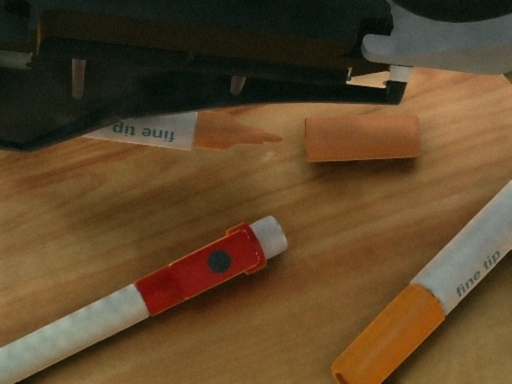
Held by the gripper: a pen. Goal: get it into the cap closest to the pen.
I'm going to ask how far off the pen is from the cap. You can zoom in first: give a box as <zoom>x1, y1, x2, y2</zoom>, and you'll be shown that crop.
<zoom>160, 60, 330, 230</zoom>
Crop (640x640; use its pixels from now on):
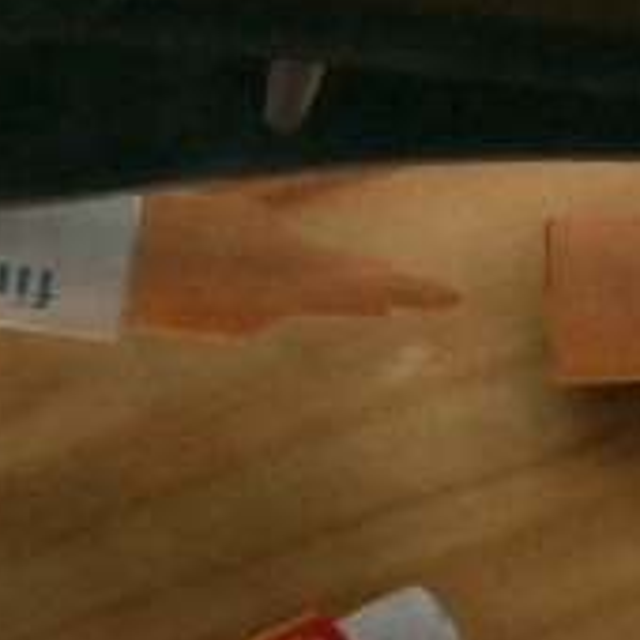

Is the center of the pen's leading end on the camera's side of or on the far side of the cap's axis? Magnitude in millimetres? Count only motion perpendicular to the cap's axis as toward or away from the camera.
Unclear from this view: somewhere between 20.0 mm to the camera's side and 2.0 mm to the far side. A closer look or another angle would help.

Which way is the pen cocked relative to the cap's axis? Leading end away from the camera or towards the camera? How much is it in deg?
Away, 9 degrees

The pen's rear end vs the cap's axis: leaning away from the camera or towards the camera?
Towards

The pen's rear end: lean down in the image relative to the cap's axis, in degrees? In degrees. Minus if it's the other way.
-9

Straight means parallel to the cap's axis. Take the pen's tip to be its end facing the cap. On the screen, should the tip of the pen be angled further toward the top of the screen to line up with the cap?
Yes
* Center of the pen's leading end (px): (458, 298)
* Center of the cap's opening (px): (550, 299)
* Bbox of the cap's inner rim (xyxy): [545, 225, 554, 372]
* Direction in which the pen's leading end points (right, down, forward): [0.99, 0.12, 0.07]
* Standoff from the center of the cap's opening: 6.5 mm
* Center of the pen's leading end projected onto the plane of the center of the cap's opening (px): (547, 295)
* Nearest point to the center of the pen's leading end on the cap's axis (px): (461, 302)
